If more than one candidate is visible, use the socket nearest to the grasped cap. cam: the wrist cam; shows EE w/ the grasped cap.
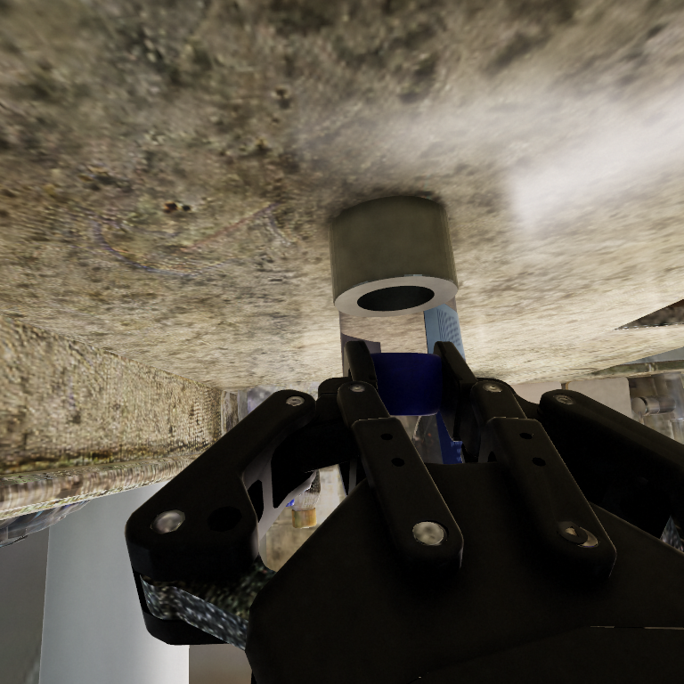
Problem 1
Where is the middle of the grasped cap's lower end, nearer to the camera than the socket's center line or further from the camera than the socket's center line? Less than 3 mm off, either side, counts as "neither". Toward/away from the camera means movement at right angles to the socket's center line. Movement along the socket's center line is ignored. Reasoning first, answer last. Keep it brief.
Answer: Leading end at (401, 354), socket at (395, 299)
Gap along the axis ≈ 24.8 mm
Pushed straight in, it lands at (394, 294)
Its miss has a component of 5.6 px nearer to the camera
Scale that way ≈ 0.77 px/mm
Offset = 5.6 / 0.77 = 7.3 mm
Answer: Nearer
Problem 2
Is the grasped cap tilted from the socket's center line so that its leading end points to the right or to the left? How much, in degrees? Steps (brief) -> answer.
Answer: Leading end at (401, 354)
20 mm back along its center line: (400, 406)
If it were straight, that would be at (407, 406)
The difference has a component of 6.7 px to the left
At about 2.65 px/mm, that's 6.7 / 2.65 = 2.5 mm
Its tail end leans asin(2.5 / 20) = 7° that way, so its leading end points to the right
Answer: Right, 7°
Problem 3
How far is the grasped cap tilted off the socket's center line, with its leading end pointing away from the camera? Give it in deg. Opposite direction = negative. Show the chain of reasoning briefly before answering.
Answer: If it were straight, the grasped cap would be seen about 80° from end-on
It's seen about 86° from end-on
Its tail end leans 86 - 80 = 6° further from the camera, so its leading end points nearer to the camera
Answer: -6
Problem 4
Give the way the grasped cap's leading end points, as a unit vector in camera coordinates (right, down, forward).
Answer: [0.03, -0.99, 0.10]
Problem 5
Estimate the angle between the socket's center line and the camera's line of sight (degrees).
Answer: 72°
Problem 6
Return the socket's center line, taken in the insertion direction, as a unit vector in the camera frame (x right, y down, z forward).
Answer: [-0.08, -0.97, 0.22]
